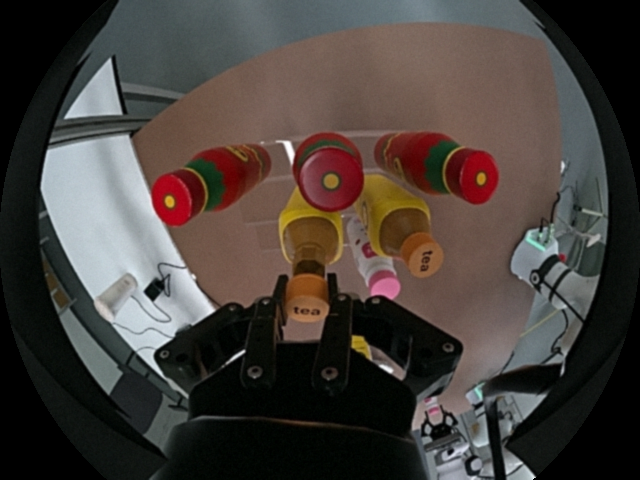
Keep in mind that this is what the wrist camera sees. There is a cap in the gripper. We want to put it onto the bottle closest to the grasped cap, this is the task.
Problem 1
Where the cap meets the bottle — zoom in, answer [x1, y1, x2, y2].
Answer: [270, 230, 370, 330]
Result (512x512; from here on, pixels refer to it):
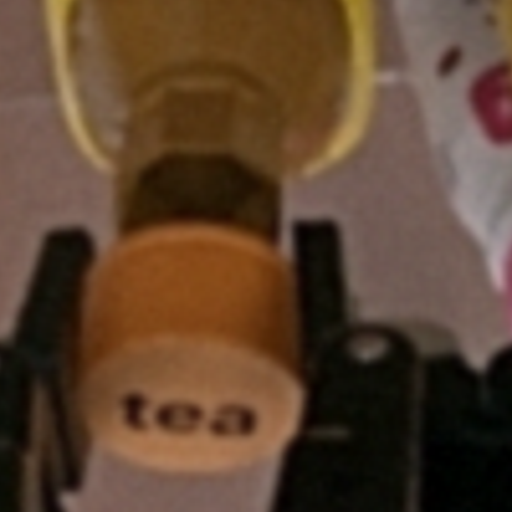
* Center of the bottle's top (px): (197, 214)
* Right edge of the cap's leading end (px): (303, 298)
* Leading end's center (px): (194, 293)
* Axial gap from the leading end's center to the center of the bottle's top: 7.3 mm
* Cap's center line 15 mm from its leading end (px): (191, 377)
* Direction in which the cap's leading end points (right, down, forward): [-0.02, -0.61, 0.80]
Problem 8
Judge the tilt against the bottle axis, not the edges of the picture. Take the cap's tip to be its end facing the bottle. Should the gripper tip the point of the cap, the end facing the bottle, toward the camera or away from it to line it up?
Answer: Away from it
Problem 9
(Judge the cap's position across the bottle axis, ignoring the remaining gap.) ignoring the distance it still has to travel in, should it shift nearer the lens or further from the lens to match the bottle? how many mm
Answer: nearer the lens, 8.6 mm
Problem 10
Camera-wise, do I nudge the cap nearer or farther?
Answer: nearer
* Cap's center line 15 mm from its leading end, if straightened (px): (189, 362)
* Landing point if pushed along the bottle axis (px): (196, 263)
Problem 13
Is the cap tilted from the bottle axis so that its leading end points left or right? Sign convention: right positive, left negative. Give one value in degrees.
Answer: -2
